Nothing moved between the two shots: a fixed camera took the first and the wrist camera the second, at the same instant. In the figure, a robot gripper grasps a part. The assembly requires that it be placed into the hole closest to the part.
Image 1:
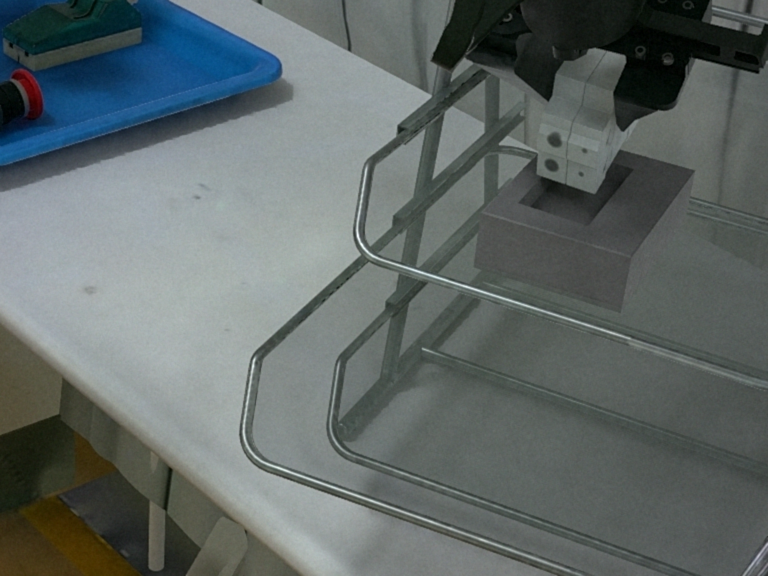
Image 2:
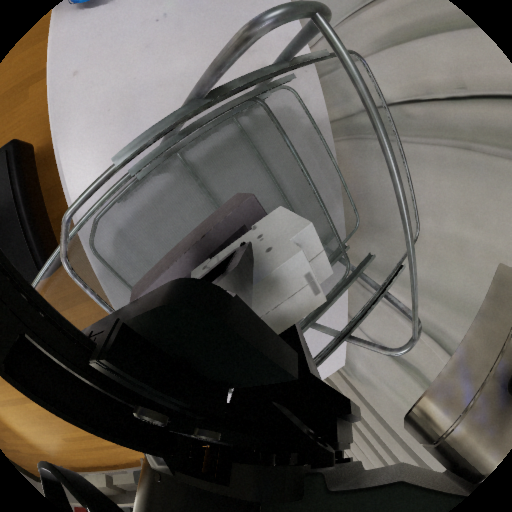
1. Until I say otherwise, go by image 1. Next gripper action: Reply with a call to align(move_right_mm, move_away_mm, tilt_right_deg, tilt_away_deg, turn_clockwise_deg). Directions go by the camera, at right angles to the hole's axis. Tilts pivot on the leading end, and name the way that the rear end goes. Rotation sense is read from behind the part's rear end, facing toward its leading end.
align(-2.4, -24.5, 4, 14, 0)
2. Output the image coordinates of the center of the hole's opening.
(577, 185)
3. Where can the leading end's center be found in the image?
(588, 146)
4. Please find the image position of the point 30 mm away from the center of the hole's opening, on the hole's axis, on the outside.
(586, 132)
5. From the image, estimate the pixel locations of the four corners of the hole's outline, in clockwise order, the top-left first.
(567, 148), (635, 167), (588, 225), (516, 204)
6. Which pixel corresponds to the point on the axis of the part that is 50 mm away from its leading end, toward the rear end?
(595, 68)
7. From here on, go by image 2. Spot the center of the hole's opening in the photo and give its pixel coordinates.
(218, 282)
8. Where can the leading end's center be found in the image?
(248, 258)
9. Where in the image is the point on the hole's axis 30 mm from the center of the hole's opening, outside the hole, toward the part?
(232, 303)
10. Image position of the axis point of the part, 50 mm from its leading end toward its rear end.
(269, 310)
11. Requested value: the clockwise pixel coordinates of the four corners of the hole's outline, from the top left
(158, 301), (244, 224), (273, 264), (197, 332)
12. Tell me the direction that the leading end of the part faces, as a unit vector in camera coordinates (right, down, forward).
[-0.22, -0.44, 0.87]
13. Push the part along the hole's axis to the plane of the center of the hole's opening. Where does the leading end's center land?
(241, 253)
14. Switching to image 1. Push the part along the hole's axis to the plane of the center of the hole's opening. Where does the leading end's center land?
(585, 165)
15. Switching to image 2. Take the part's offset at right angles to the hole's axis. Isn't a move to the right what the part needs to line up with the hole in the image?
No
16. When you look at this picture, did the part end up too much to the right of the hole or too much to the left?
right
